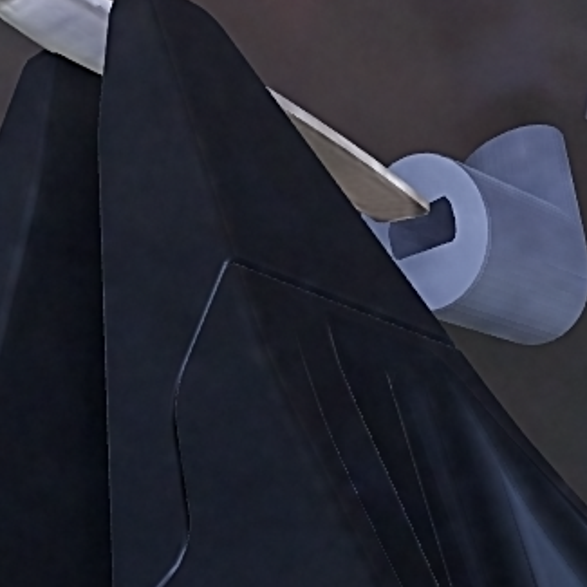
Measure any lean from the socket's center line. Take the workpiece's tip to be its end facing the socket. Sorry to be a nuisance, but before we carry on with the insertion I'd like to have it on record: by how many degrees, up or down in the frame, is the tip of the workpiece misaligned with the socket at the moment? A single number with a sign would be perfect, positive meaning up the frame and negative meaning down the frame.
-7°
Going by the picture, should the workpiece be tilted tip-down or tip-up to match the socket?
tip-up
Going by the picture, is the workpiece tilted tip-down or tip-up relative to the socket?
tip-down
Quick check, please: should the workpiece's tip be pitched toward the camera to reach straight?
No
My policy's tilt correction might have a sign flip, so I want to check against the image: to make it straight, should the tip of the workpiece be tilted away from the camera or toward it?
The tip should be tilted away from the camera.
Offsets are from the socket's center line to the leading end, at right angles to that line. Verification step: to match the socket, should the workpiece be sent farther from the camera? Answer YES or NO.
YES
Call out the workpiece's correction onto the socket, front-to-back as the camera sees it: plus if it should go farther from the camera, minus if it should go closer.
+6 mm
